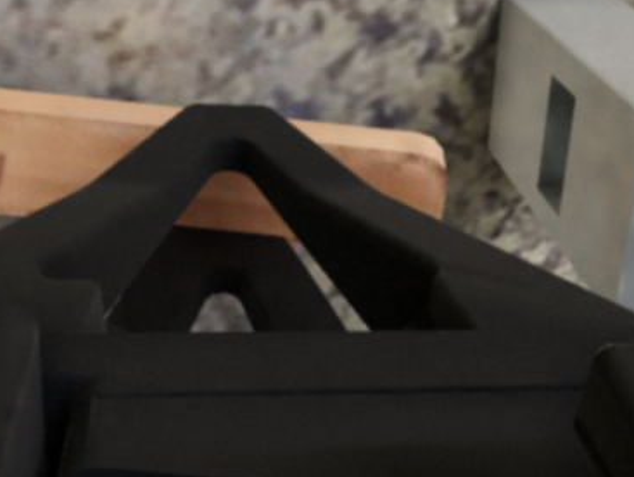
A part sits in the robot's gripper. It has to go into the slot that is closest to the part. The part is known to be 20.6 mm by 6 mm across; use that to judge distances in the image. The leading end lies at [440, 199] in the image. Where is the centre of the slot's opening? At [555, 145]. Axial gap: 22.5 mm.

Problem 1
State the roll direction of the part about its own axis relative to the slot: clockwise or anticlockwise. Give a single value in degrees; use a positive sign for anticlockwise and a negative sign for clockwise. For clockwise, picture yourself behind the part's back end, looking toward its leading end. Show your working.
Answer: Across its leading end, its midline runs from [433, 241] to [449, 155]
Matched to the slot, that would run from [433, 242] to [448, 153]
So it's rolled about 3° clockwise
Answer: -3
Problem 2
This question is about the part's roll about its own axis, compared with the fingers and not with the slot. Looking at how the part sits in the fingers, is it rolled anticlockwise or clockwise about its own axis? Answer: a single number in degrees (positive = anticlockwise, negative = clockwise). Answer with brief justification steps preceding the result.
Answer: Across its leading end, its midline runs from [433, 241] to [449, 155]
Square in the fingers, that would run from [433, 241] to [449, 154]
So it's rolled about 1° clockwise
Answer: -1
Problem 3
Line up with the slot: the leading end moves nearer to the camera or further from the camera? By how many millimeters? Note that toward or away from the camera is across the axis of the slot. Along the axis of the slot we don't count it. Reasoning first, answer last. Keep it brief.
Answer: Leading end at [440, 199], slot at [555, 145]
Gap along the axis ≈ 22.5 mm
Pushed straight in, it lands at [569, 185]
Its miss has a component of 7.3 px nearer to the camera
Scale that way ≈ 2.63 px/mm
Offset = 7.3 / 2.63 = 2.8 mm
Answer: further, 2.8 mm
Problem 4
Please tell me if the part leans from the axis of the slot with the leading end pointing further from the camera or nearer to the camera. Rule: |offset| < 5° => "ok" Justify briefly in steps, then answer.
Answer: If it were straight, the part would be seen about 73° from end-on
It's seen about 81° from end-on
Its back end leans 81 - 73 = 8° further from the camera, so its leading end points nearer to the camera
Answer: nearer
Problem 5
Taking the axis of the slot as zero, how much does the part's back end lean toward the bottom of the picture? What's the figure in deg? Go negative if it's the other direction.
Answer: -12
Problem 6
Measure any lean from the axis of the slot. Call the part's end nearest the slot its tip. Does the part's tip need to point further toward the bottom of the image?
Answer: No
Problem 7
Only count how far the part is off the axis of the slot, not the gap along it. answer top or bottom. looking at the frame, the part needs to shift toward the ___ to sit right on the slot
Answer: top
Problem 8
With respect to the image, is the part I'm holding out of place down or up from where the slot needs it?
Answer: down
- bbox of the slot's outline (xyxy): [537, 74, 575, 217]
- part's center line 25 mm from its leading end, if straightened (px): [289, 215]
